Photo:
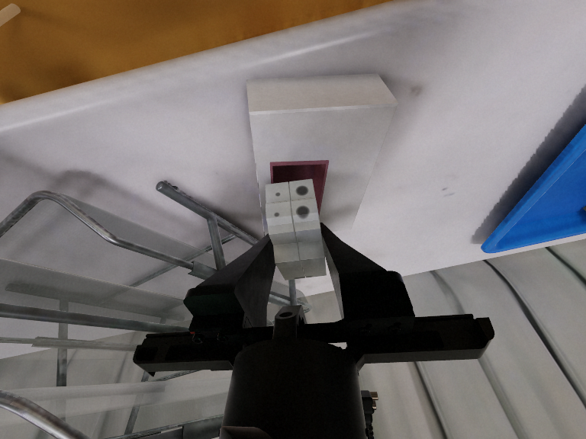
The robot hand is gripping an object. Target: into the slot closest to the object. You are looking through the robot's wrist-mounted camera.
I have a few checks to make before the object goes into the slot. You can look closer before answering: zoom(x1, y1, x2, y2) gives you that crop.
zoom(180, 110, 350, 280)
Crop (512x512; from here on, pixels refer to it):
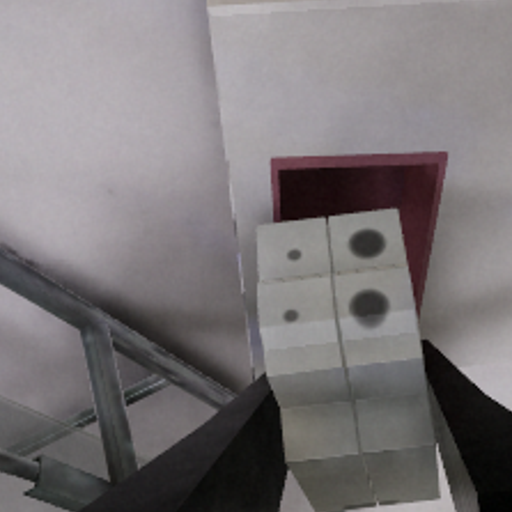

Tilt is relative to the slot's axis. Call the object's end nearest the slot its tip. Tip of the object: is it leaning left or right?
Right.

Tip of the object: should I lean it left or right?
Left.

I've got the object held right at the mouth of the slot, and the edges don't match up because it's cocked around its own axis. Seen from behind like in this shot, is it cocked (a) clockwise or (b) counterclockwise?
b

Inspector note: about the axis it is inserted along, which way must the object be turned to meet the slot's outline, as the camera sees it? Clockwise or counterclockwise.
clockwise

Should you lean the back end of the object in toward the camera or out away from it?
toward
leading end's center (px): (346,295)
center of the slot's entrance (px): (353,274)
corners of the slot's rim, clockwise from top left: (278,170), (441,156), (408,349), (288,363)
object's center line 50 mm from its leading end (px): (367,473)
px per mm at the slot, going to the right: 3.7
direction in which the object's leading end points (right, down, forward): [-0.10, -0.85, 0.52]
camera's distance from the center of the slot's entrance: 20.7 cm
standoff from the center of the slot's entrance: 6.4 mm
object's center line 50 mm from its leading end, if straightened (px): (380,466)
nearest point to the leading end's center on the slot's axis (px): (357,292)
